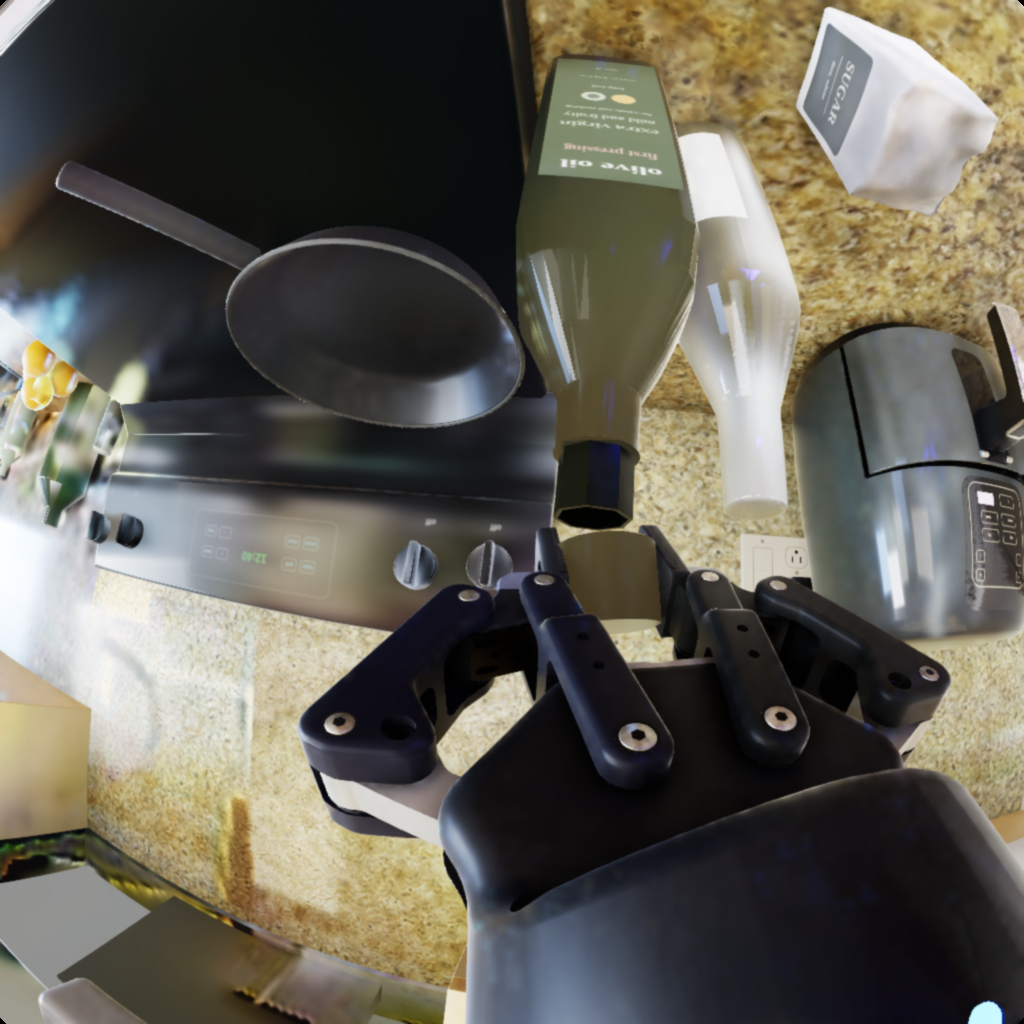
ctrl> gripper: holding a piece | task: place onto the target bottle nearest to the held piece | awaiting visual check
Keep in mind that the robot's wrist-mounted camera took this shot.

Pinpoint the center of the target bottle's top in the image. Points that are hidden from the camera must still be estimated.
[592, 518]

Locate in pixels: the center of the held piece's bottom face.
[604, 547]

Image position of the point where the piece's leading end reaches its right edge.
[654, 544]

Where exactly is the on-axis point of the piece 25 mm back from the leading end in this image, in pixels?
[609, 626]

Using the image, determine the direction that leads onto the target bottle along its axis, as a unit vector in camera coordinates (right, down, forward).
[0.12, -0.94, 0.31]

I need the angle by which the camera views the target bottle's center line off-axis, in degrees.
72°

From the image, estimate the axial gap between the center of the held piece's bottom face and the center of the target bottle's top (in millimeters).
10.7 mm

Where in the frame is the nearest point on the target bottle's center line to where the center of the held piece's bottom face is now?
[589, 550]

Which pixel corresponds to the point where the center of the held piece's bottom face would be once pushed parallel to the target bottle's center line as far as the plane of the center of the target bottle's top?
[606, 514]

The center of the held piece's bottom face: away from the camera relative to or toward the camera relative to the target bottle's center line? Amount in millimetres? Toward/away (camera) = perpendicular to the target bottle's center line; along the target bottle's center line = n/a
toward, 5.3 mm

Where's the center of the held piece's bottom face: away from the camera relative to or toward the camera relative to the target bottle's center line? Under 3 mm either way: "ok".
toward

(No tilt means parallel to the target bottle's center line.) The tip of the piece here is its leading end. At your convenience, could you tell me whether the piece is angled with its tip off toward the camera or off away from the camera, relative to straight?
Away

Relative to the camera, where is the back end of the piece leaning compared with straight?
Toward the camera

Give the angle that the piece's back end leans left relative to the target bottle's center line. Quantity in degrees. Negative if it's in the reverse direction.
-8

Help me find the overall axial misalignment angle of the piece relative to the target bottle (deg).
8°
